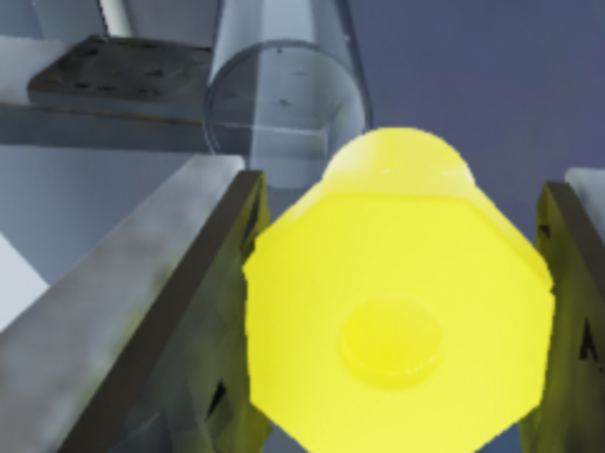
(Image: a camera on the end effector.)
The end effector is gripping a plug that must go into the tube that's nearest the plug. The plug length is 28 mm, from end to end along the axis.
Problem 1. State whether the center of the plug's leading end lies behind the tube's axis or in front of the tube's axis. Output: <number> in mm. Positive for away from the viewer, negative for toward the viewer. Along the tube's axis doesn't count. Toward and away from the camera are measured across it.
3.5
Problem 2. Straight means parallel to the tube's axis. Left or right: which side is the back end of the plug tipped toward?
Left
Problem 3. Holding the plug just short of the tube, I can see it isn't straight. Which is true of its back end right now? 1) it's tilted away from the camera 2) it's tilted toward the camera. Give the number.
2
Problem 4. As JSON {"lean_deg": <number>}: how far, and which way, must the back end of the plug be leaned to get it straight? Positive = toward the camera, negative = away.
{"lean_deg": -9}
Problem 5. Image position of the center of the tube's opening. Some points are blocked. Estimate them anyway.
(288, 122)
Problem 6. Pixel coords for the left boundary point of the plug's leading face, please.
(319, 210)
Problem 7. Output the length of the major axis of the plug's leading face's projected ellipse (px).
158 px
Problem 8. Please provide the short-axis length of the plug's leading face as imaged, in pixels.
147 px
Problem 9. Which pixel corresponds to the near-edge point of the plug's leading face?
(390, 126)
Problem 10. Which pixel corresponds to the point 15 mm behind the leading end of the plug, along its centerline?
(395, 266)
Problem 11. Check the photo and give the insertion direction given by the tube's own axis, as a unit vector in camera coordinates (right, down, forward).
[-0.12, -0.57, 0.81]
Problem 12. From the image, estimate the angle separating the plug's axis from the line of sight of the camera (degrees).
21°
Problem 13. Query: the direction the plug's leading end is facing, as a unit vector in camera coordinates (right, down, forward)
[0.01, -0.45, 0.89]
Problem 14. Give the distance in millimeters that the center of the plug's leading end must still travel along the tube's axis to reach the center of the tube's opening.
14.6 mm
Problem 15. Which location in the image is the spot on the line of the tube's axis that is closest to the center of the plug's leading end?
(291, 185)
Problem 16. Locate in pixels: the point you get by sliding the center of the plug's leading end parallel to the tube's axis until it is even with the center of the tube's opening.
(383, 138)
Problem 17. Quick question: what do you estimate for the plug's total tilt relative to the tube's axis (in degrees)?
11°
